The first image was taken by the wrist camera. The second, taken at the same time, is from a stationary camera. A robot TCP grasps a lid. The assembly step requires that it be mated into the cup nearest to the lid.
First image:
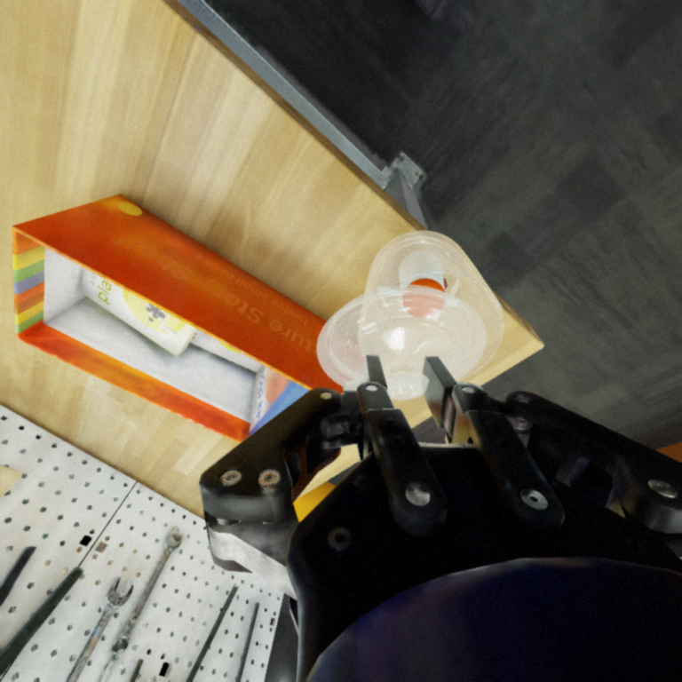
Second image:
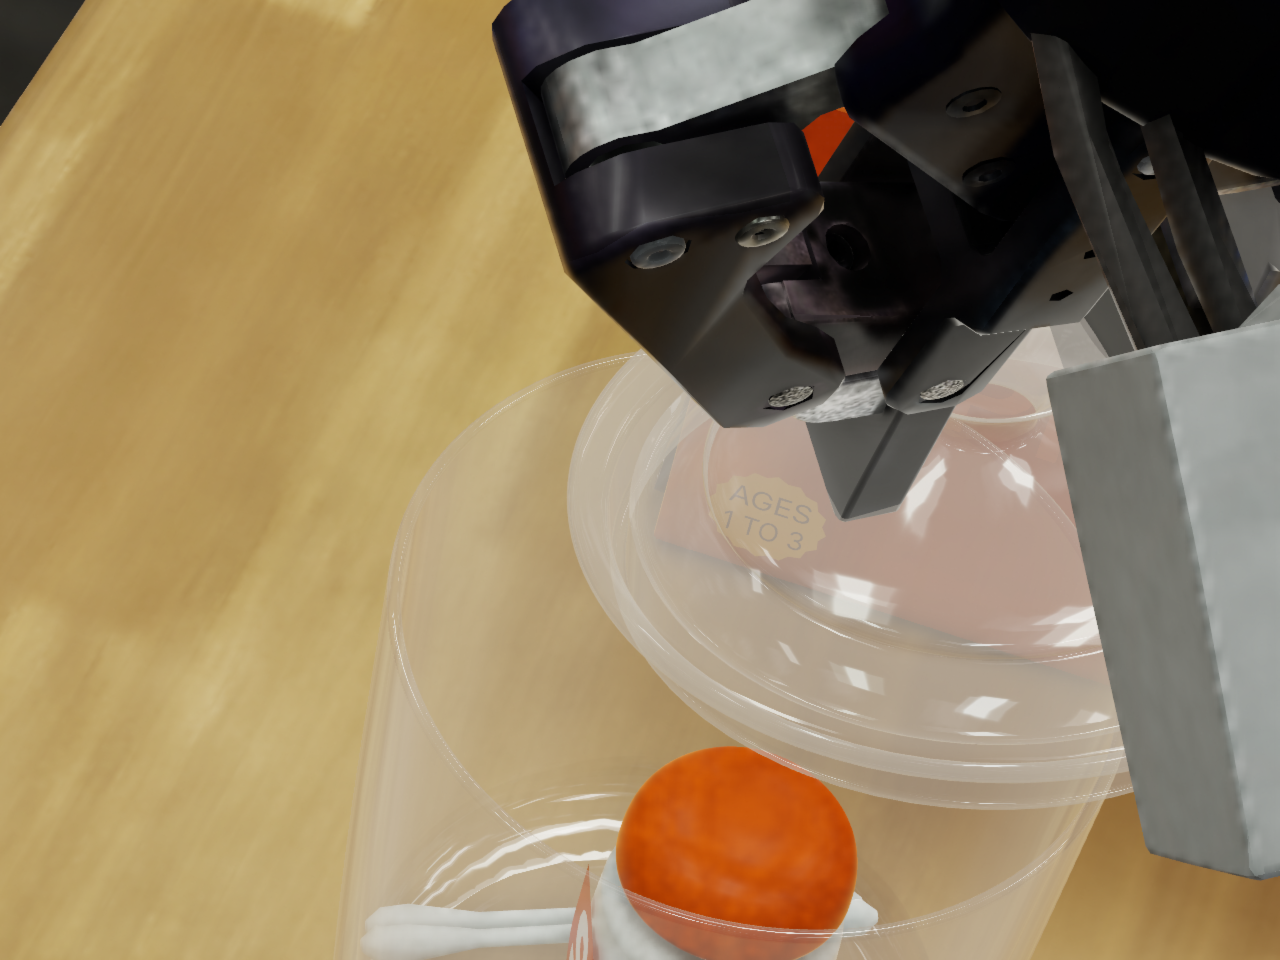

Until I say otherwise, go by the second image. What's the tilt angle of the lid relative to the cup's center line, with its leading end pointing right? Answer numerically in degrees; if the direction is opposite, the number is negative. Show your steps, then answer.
Leading end at (969, 567)
20 mm back along its center line: (980, 432)
If it were straight, that would be at (1008, 455)
The difference has a component of 33.5 px left
At about 8.86 px/mm, that's 33.5 / 8.86 = 3.8 mm
Its rear end leans asin(3.8 / 20) = 11° that way, so its leading end points right
Answer: 11
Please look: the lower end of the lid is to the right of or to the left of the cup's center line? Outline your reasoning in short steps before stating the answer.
Leading end at (969, 567), cup at (763, 627)
Gap along the axis ≈ 14.5 mm
Pushed straight in, it lands at (941, 644)
Its miss has a component of 174.8 px right
Scale that way ≈ 8.47 px/mm
Offset = 174.8 / 8.47 = 20.6 mm
Answer: right
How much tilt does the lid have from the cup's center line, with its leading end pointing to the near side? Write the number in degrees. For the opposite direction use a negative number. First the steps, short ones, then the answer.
If it were straight, the lid would be seen about 42° from end-on
It's seen about 50° from end-on
Its rear end leans 50 - 42 = 8° to the far side, so its leading end points to the near side
Answer: 8
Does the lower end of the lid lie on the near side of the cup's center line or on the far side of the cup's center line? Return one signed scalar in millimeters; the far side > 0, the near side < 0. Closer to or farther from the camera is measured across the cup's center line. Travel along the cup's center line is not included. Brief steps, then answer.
The second image: leading end at (969, 567), cup at (763, 627)
The first image: leading end at (397, 340), cup at (428, 337)
Let g be the gap along the axis, d the offset away from the second image's camera, and s the offset to the right in the second image
s ≈ 20.6 mm
In the second image it looks 13.6 mm out along the axis: 0.65 g + 0.76 d - 0.02 s = 13.6
In the first image it looks -17.6 mm across the axis (right is positive): -0.79 d - 0.62 s = -17.6
Solving: g = 14.4 mm, d = 6.1 mm
Answer: 6.1
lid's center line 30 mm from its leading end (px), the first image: (402, 382)
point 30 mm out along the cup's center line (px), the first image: (434, 368)
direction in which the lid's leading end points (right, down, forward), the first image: [0.03, -0.75, 0.66]
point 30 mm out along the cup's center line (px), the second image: (814, 461)
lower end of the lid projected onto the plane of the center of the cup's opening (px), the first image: (396, 326)
